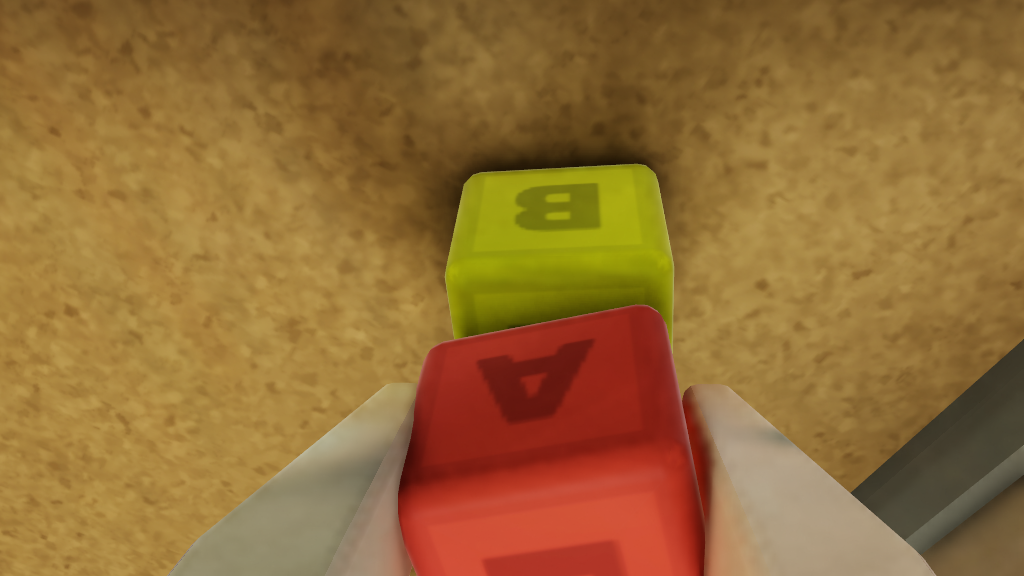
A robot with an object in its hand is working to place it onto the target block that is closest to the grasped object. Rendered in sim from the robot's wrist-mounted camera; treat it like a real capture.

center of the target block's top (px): [562, 358]
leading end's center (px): [564, 412]
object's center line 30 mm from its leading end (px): [563, 563]
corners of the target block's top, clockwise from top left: [447, 275], [669, 266], [666, 432], [471, 437]
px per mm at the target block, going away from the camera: 5.1
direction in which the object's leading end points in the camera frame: [0.06, -0.47, 0.88]

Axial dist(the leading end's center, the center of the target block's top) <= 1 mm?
no
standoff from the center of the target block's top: 9 mm
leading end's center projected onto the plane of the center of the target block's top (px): [564, 374]

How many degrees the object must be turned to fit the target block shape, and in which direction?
10° clockwise

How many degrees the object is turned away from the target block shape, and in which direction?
10° counterclockwise

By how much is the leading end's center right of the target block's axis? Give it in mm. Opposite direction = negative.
0

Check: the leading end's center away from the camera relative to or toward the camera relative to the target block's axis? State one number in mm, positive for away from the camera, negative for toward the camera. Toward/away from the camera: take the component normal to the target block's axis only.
3

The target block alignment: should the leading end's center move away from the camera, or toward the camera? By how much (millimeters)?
toward, 3 mm

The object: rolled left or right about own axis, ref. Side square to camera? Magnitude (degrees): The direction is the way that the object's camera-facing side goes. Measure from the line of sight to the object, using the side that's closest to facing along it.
left, 13°

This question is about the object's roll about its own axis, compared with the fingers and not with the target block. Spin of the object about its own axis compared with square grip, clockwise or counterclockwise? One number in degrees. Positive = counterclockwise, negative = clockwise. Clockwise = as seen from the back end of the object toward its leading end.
13

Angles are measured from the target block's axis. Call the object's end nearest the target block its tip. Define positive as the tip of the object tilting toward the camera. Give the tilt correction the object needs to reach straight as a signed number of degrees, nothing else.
5

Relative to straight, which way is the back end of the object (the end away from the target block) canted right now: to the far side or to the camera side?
Camera side
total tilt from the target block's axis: 5°
